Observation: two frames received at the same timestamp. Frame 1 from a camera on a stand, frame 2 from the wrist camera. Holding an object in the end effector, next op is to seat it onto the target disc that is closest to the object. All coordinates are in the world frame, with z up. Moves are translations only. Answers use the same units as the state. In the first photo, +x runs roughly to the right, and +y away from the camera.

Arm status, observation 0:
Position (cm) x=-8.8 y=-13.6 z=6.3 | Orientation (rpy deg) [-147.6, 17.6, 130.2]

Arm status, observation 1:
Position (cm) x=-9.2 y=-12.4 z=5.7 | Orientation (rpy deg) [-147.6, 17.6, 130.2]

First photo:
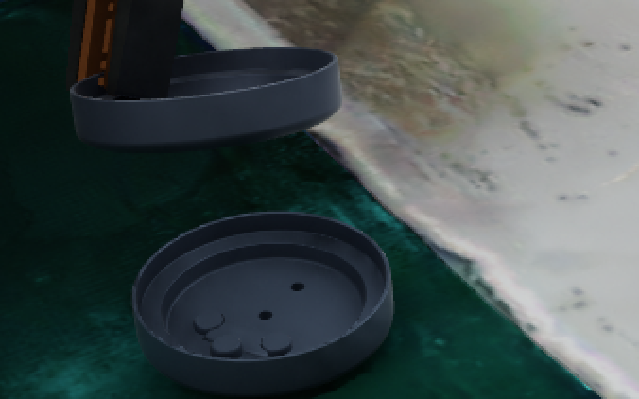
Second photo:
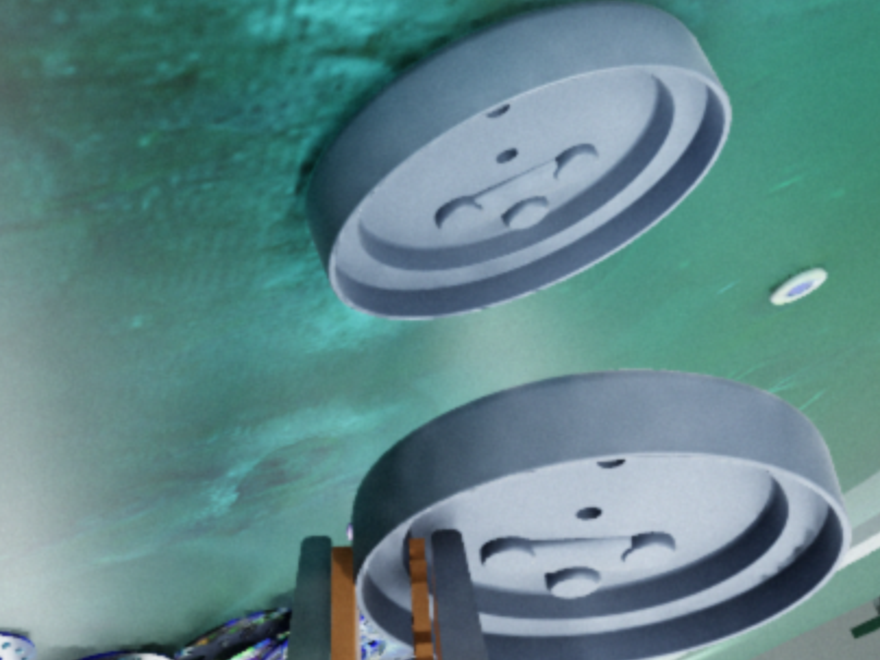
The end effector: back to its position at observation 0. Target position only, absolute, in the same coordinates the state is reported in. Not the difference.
x=-8.8 y=-13.6 z=6.3
